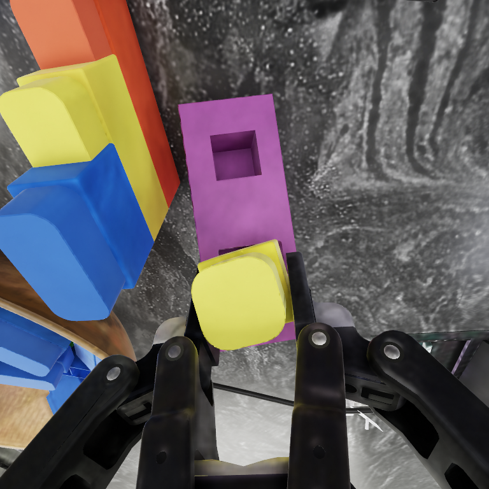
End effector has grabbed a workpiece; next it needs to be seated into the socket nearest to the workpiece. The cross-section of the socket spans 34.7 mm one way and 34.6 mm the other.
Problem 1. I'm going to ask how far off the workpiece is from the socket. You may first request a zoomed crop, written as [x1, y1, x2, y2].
[180, 230, 330, 380]
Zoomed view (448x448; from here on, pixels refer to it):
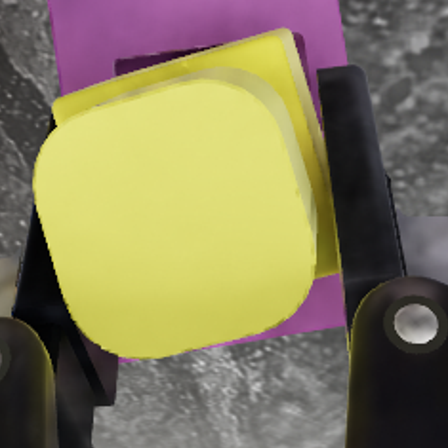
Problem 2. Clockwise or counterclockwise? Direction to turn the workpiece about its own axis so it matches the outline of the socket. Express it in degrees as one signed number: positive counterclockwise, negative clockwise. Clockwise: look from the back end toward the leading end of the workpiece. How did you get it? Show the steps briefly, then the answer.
Across its leading end, its midline runs from (199, 52) to (253, 230)
Matched to the socket, that would run from (212, 49) to (240, 233)
So it's rolled about 8° counterclockwise
Answer: -8
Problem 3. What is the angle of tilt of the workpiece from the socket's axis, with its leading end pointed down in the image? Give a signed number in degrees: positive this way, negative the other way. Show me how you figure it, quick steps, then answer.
Leading end at (226, 141)
50 mm back along its center line: (182, 205)
If it were straight, that would be at (269, 175)
The difference has a component of 30.9 px down in the image
At about 8.7 px/mm, that's 30.9 / 8.7 = 3.6 mm
Its back end leans asin(3.6 / 50) = 4° that way, so its leading end points up in the image
Answer: -4
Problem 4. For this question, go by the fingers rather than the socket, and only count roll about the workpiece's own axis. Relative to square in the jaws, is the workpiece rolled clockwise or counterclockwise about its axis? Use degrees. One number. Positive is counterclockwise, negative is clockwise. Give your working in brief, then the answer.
Across its leading end, its midline runs from (199, 52) to (253, 230)
Square in the fingers, that would run from (214, 48) to (238, 233)
So it's rolled about 9° counterclockwise
Answer: 9
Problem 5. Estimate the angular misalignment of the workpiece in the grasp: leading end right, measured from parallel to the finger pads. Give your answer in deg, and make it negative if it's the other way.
1
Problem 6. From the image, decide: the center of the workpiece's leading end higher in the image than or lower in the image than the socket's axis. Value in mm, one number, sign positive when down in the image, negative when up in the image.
-0.6
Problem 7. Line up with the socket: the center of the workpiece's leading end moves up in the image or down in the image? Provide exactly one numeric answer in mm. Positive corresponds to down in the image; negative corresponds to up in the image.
0.6
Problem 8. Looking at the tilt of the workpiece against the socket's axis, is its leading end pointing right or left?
right
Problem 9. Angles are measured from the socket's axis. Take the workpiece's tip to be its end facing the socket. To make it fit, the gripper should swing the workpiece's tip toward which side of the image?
Left
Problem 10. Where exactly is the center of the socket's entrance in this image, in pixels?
(221, 141)
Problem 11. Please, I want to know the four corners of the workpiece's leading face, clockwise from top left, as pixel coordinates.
(111, 78), (289, 25), (343, 206), (164, 254)
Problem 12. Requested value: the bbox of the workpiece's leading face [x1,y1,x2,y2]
[111, 25, 343, 254]
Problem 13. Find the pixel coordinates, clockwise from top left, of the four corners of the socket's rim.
(110, 59), (302, 30), (331, 222), (138, 253)
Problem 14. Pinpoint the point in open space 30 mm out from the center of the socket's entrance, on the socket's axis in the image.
(241, 157)
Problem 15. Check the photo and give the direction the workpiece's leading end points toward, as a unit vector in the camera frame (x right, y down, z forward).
[0.14, -0.04, 0.99]
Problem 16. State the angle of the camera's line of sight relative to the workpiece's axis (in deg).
10 degrees
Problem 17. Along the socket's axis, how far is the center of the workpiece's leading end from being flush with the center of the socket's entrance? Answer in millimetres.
Unclear when looking along the axis: about 0 to 13 mm. A look from the side would help.
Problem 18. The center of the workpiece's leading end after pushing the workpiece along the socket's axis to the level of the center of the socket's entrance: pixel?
(221, 138)
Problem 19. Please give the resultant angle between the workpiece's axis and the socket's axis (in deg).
12 degrees
